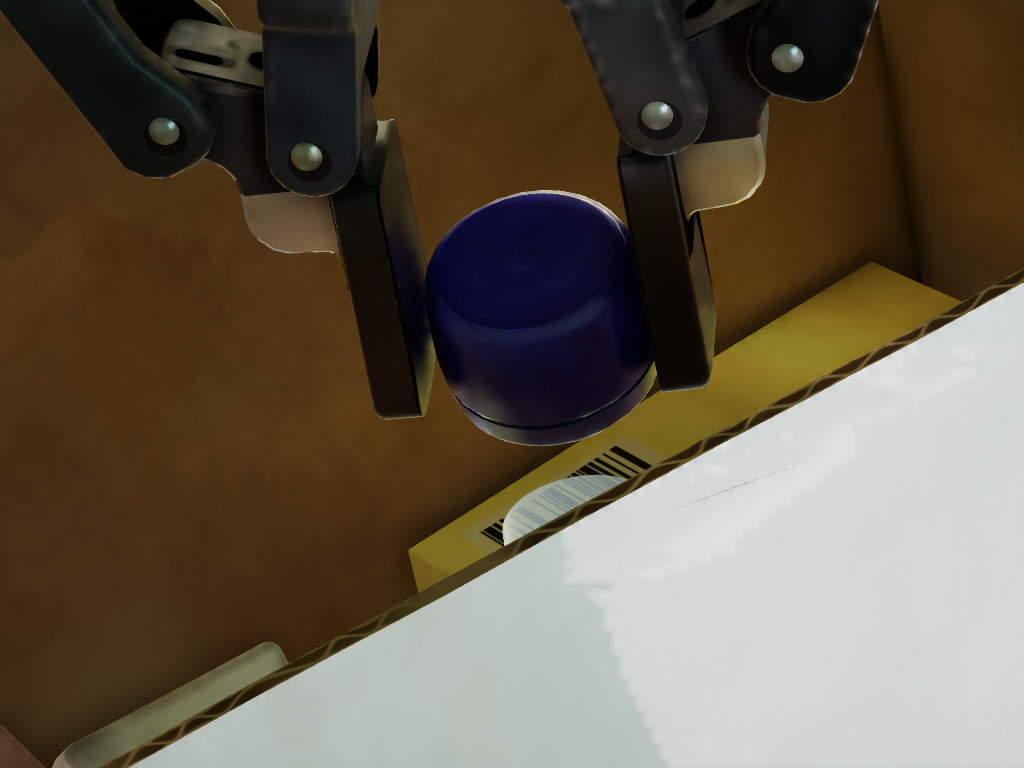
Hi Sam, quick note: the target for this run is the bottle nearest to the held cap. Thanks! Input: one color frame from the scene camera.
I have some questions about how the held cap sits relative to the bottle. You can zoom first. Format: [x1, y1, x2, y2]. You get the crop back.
[290, 150, 840, 700]
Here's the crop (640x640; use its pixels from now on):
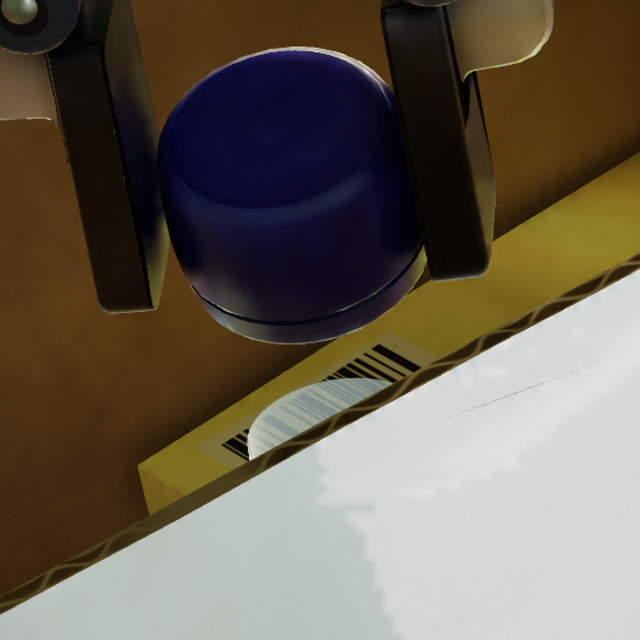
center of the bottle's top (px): (335, 429)
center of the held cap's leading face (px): (311, 252)
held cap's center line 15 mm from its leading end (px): (286, 169)
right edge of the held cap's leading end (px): (432, 222)
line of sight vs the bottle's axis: 55 degrees
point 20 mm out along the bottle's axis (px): (309, 299)
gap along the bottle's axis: 0.0315 m
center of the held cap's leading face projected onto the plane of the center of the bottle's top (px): (353, 461)
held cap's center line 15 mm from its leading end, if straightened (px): (290, 148)
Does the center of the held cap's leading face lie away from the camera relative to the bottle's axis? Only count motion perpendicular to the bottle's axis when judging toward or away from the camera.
no
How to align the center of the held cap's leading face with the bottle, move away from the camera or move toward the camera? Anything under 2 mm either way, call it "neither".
away
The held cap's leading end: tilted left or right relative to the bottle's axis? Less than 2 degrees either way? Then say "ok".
right
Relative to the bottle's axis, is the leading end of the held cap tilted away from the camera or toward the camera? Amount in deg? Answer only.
15 degrees away
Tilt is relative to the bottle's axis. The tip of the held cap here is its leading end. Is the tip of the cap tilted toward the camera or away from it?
away
